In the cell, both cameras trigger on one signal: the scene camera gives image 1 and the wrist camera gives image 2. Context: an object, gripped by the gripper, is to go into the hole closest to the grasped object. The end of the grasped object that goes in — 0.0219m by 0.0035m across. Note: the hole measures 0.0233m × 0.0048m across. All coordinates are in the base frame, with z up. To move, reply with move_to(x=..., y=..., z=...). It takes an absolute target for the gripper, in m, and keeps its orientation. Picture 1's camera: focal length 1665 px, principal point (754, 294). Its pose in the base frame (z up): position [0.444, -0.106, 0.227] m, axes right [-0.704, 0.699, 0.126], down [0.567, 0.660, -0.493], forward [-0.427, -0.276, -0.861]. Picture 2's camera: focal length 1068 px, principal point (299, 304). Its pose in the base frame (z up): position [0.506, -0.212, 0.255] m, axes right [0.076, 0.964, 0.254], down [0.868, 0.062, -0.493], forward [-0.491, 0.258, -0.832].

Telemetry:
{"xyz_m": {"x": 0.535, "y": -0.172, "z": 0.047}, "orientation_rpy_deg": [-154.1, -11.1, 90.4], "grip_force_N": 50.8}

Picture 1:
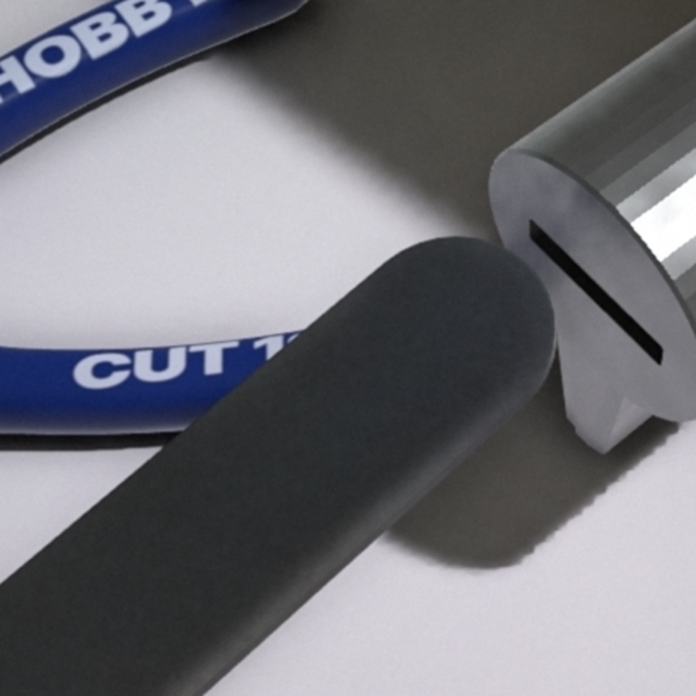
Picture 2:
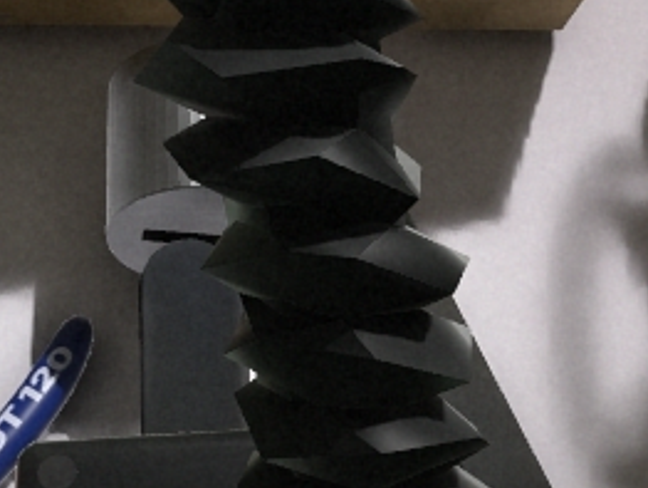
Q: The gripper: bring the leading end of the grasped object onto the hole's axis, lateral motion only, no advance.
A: move_to(x=0.535, y=-0.169, z=0.036)
